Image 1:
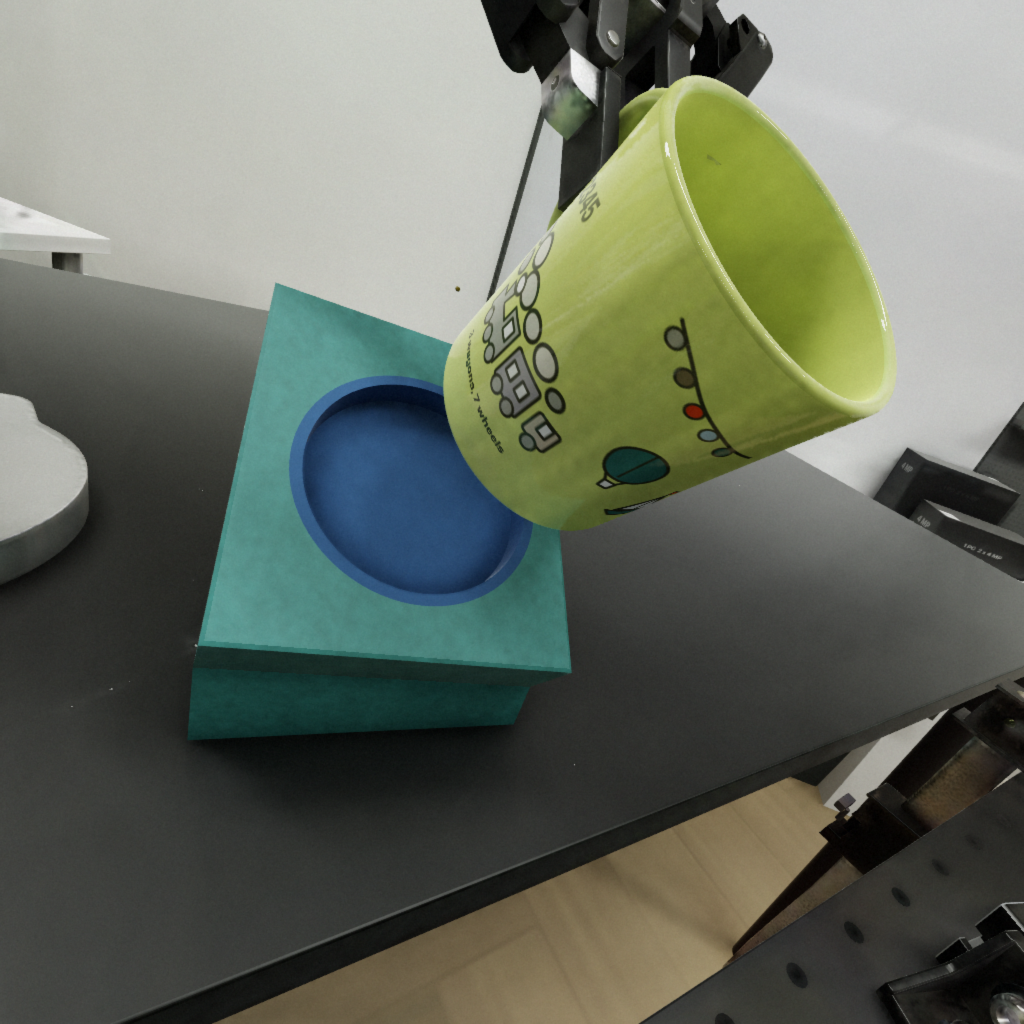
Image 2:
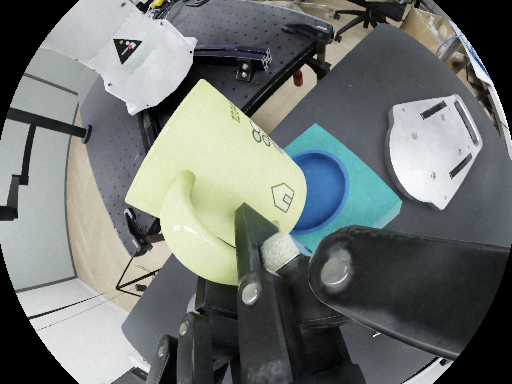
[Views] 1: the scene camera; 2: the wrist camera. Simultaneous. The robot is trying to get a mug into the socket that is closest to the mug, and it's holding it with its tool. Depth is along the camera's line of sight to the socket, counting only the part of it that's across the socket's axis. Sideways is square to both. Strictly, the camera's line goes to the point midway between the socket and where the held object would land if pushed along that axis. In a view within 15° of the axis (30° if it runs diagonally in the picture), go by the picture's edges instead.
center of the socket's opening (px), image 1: (424, 482)
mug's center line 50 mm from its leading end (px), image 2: (215, 173)
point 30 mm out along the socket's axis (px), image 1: (457, 441)
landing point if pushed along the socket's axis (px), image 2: (284, 217)
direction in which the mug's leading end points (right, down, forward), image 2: [0.68, 0.45, 0.58]
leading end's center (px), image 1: (545, 419)

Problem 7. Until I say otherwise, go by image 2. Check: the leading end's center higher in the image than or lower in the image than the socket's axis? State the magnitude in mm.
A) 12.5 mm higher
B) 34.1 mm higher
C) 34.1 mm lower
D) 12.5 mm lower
C

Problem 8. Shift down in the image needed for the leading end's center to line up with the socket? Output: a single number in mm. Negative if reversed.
-34.1
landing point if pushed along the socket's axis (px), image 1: (497, 468)

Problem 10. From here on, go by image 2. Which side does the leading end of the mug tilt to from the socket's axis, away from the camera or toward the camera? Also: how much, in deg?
toward, 7 deg

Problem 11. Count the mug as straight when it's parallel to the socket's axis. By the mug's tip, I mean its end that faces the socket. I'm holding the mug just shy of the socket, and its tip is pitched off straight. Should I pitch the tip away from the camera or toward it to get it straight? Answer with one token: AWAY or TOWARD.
AWAY
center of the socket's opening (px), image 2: (303, 188)
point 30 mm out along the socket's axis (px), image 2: (289, 173)
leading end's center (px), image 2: (263, 203)

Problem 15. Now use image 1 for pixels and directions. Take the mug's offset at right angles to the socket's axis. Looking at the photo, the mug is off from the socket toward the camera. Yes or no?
No

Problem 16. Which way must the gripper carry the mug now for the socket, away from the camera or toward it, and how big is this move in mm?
Toward the camera, 29.8 mm.
